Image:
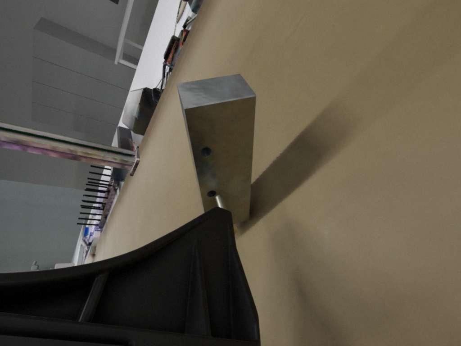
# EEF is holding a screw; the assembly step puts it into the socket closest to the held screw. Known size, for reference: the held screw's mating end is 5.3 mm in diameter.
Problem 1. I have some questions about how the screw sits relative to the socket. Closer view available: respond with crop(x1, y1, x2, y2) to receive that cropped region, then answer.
crop(160, 150, 260, 250)
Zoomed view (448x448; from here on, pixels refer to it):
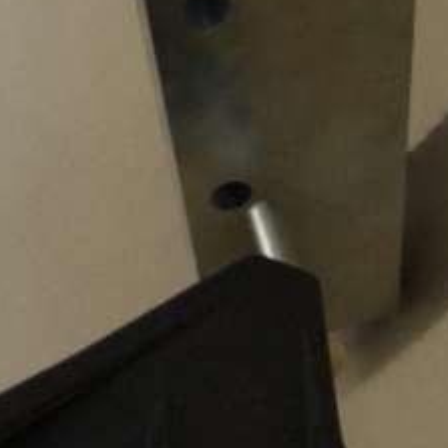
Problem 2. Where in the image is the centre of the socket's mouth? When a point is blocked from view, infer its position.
(231, 196)
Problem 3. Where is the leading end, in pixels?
(261, 207)
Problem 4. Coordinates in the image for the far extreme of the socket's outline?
(235, 208)
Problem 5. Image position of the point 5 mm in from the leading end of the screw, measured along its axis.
(270, 234)
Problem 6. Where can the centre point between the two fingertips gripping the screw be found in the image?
(267, 278)
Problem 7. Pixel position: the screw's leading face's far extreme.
(263, 214)
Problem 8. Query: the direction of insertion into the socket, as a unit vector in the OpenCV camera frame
[-0.28, -0.69, 0.66]
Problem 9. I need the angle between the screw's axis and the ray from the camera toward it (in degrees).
63 deg
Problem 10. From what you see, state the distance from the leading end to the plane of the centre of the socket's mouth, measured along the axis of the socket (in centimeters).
0.45 cm
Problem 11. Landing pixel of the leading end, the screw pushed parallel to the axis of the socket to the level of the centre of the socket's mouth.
(254, 186)
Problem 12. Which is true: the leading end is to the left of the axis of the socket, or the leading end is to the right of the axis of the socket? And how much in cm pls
right, 0.40 cm
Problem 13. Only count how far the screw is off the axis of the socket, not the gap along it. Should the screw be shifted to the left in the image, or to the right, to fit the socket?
It should be shifted to the left.
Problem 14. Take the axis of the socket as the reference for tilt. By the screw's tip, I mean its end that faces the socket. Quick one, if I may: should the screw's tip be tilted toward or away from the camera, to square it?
Away
